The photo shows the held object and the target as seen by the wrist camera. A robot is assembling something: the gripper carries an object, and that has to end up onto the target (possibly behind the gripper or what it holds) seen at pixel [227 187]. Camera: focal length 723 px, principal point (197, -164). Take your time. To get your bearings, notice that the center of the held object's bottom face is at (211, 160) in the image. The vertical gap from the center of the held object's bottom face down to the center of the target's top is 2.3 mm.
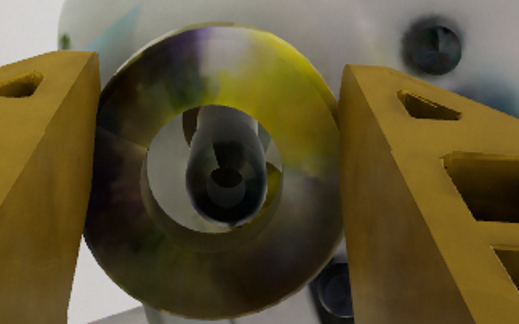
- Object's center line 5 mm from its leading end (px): (209, 176)
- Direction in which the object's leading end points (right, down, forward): [0.05, 0.05, 1.00]
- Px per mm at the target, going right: 7.4
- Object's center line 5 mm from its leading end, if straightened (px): (209, 176)
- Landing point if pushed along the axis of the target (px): (211, 153)
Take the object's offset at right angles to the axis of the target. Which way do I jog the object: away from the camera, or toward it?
away
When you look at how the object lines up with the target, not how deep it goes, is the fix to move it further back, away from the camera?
Yes
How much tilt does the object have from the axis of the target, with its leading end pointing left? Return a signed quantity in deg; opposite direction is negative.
0
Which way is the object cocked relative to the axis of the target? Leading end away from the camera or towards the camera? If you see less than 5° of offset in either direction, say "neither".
neither
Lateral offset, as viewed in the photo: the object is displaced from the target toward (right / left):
Left
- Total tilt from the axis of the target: 1°
